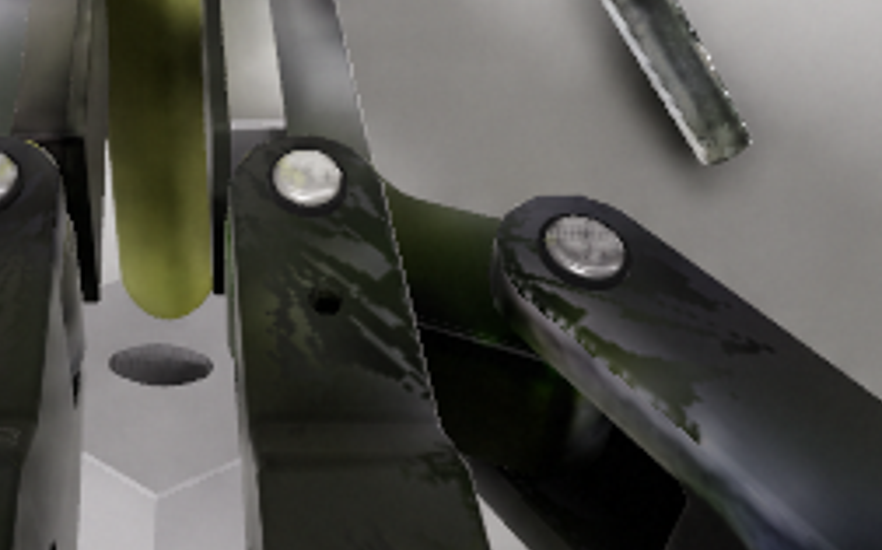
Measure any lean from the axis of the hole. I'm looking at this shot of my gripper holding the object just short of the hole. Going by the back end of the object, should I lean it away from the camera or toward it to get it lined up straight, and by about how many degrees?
Away from the camera, 3°
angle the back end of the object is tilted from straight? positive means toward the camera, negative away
+3°
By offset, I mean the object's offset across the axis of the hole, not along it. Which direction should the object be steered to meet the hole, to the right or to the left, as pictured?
It should be steered to the left.
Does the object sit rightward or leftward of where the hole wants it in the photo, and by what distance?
Rightward, 1 mm
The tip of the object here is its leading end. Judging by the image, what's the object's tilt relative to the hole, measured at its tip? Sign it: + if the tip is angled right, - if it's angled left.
4°
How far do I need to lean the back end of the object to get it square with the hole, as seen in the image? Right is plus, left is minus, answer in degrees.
4°
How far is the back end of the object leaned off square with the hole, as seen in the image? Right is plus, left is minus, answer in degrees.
-4°
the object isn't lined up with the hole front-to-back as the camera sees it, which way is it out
forward, toward the camera
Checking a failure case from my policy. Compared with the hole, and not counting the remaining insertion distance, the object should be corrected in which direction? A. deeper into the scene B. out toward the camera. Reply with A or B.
A
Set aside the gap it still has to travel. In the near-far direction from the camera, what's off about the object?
It's too near the camera.
